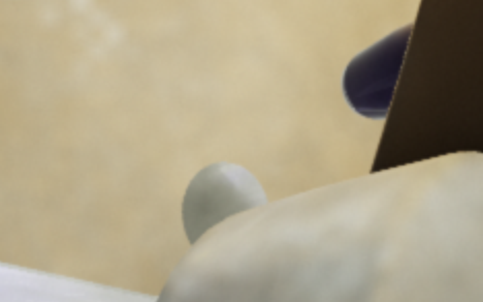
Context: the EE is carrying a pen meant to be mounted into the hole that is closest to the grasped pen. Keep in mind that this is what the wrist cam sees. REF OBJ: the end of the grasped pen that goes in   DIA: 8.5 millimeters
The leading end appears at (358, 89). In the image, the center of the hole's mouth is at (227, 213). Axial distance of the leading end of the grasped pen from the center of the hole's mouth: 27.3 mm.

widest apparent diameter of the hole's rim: 105 px
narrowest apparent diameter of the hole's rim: 87 px
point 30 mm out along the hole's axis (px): (432, 156)
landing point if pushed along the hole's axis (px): (178, 153)
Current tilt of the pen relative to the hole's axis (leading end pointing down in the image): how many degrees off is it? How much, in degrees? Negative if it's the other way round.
0
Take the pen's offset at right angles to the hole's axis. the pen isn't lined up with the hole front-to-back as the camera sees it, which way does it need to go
back, away from the camera
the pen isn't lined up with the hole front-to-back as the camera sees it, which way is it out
forward, toward the camera
